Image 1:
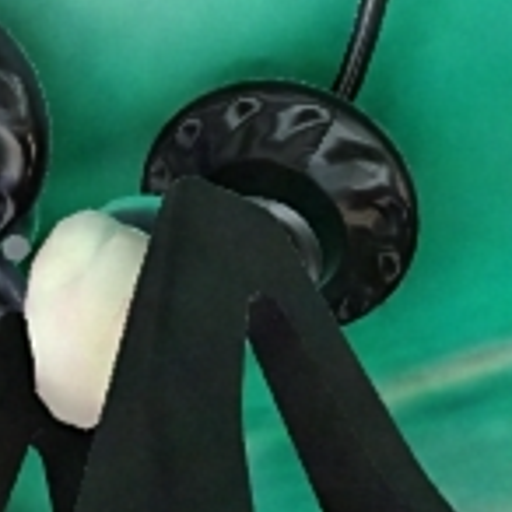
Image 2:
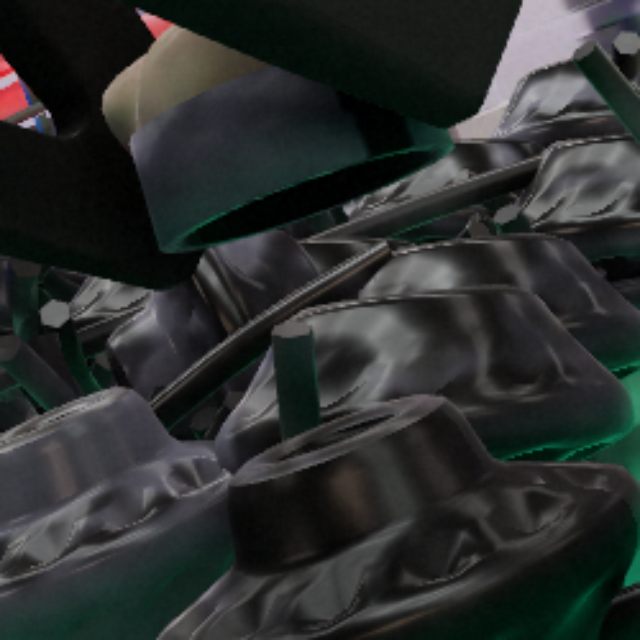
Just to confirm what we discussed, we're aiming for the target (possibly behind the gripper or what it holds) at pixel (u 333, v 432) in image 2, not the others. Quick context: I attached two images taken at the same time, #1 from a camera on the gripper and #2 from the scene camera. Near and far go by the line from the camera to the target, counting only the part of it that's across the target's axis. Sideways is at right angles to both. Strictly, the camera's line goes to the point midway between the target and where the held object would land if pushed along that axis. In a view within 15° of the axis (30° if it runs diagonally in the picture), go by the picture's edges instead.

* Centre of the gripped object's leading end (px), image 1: [164, 287]
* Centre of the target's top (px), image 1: [255, 257]
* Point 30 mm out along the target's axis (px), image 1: [192, 392]
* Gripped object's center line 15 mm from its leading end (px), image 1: [104, 350]
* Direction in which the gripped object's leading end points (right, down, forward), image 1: [0.44, -0.41, 0.80]
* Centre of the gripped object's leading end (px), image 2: [307, 198]
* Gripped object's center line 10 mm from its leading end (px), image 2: [266, 82]
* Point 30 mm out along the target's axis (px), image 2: [190, 70]
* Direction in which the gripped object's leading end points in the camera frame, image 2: [0.33, 0.93, -0.15]
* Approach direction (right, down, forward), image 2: [0.37, 0.93, 0.01]
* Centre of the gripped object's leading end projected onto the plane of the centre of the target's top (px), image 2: [387, 399]
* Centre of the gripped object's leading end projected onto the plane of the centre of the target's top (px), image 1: [203, 218]
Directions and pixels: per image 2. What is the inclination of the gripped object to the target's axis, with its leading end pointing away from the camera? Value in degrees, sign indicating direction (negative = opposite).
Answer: -9
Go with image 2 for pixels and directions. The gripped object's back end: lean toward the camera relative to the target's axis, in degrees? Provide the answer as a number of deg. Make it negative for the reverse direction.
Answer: -9
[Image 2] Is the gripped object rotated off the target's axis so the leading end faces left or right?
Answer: Left
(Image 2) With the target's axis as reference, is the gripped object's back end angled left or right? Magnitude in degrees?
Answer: Right, 2°
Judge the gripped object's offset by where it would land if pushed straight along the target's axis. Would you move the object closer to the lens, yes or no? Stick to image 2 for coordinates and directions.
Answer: Yes
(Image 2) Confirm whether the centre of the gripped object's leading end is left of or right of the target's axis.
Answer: Right
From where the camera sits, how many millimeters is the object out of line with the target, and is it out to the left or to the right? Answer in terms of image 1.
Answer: 9 mm, to the left
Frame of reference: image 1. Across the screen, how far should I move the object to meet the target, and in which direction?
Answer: 9 mm to the right
